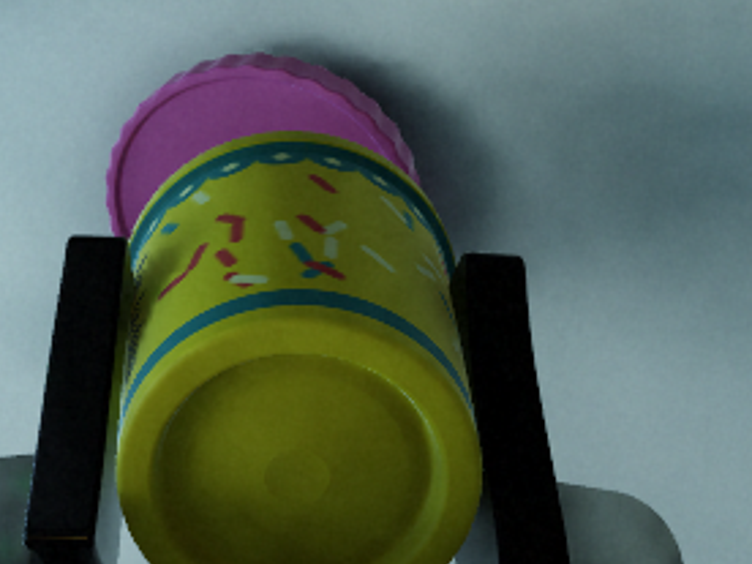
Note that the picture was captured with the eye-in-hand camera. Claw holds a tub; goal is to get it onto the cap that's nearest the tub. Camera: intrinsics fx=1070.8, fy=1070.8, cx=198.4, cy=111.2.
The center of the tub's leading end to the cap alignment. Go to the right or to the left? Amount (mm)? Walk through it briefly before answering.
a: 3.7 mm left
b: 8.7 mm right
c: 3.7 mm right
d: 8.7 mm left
Leading end at (286, 284), cap at (256, 212)
Gap along the axis ≈ 22.4 mm
Pushed straight on, it lands at (316, 210)
Its miss has a component of 53.6 px to the right
Scale that way ≈ 6.16 px/mm
Offset = 53.6 / 6.16 = 8.7 mm
Answer: d
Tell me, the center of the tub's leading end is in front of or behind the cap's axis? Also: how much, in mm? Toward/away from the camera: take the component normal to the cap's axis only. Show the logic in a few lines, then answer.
Leading end at (286, 284), cap at (256, 212)
Gap along the axis ≈ 22.4 mm
Pushed straight on, it lands at (316, 210)
Its miss has a component of 26.9 px toward the viewer
Scale that way ≈ 5.24 px/mm
Offset = 26.9 / 5.24 = 5.1 mm
Answer: 5.1 mm in front
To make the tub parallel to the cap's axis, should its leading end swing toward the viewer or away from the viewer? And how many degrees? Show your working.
Leading end at (286, 284)
30 mm back along its center line: (293, 394)
If it were straight, that would be at (232, 417)
The difference has a component of 40.7 px toward the viewer
At about 6.58 px/mm, that's 40.7 / 6.58 = 6.2 mm
Its back end leans asin(6.2 / 30) = 12° that way, so its leading end points away from the viewer
Answer: 12° toward
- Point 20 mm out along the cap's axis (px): (224, 275)
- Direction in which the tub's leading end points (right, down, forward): [0.05, -0.28, 0.96]
